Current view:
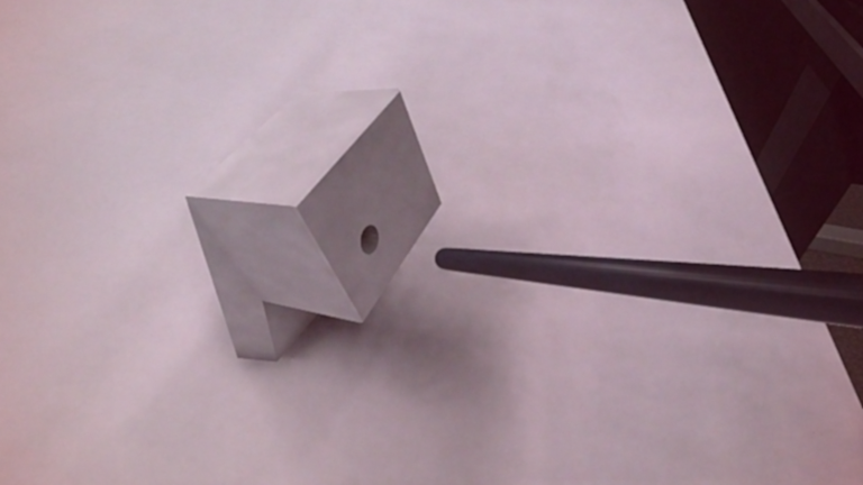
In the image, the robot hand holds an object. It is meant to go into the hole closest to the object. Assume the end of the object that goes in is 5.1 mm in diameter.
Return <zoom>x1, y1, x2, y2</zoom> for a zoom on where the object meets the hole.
<zoom>330, 200, 560, 430</zoom>
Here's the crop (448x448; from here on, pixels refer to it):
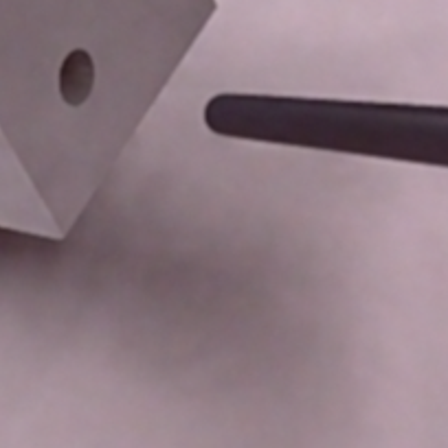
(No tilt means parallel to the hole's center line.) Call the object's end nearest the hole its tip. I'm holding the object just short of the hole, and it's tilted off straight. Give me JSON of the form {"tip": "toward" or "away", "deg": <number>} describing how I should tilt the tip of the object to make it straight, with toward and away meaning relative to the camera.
{"tip": "toward", "deg": 2}
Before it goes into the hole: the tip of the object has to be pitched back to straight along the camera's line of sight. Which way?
Toward the lens
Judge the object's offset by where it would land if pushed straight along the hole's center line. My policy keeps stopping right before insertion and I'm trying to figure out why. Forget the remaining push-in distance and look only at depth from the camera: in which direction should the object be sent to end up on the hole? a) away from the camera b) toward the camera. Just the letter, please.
b
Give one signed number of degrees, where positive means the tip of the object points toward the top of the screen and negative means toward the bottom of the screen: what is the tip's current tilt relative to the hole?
-2
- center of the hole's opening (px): (77, 77)
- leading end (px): (207, 113)
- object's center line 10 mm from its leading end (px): (295, 121)
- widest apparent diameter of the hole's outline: 58 px
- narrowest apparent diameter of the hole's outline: 36 px
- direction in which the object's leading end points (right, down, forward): [-0.84, -0.07, 0.54]
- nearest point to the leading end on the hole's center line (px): (202, 93)
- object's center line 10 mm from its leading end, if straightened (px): (296, 125)
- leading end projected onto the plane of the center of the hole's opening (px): (83, 96)
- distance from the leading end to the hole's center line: 2 mm
